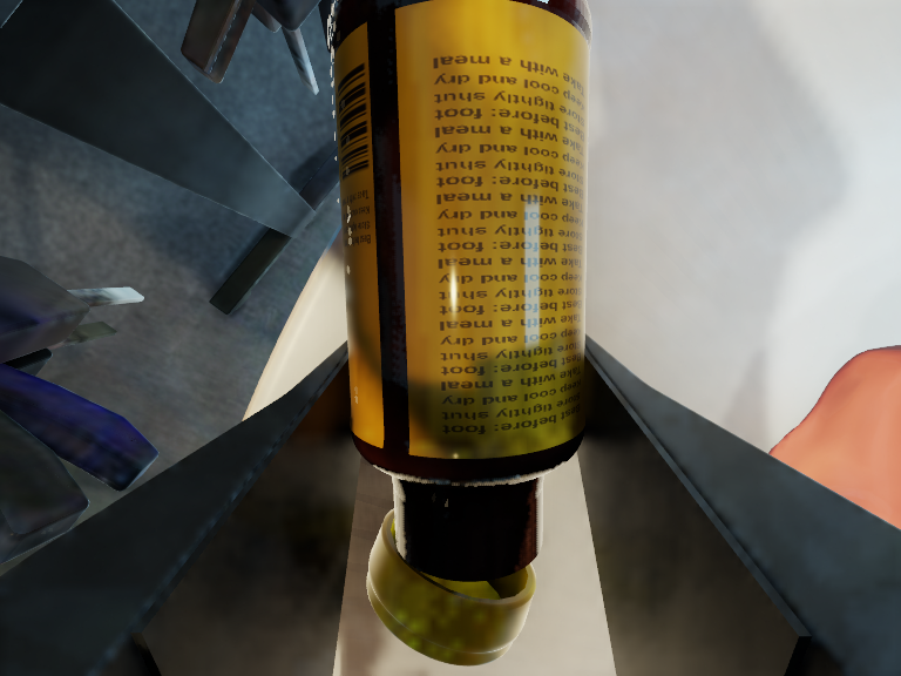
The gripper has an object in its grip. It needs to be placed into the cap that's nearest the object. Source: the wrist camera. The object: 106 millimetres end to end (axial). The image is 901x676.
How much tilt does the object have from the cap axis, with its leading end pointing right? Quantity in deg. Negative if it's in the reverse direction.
+19.2
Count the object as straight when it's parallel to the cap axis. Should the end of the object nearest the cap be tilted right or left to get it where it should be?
left
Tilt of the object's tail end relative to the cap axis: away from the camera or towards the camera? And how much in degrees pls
Towards, 8.0°
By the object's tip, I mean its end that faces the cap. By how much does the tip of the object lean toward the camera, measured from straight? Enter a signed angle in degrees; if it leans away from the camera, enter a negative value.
-8.0°
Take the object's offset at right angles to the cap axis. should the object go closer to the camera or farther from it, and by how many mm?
farther from the camera, 9.4 mm
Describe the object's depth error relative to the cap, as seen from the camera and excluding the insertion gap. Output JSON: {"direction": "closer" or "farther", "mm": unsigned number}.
{"direction": "closer", "mm": 9.4}
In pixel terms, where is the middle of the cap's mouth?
(459, 546)
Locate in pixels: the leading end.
(468, 532)
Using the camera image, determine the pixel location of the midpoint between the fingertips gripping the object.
(469, 356)
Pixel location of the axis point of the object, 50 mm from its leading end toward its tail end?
(464, 310)
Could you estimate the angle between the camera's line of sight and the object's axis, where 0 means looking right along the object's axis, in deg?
58.7°
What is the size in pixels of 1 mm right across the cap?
4.1
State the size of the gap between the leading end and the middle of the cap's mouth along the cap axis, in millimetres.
8.7 mm
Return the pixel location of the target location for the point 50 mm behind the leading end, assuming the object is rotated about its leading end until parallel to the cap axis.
(544, 323)
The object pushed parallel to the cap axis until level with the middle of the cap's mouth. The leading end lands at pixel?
(455, 567)
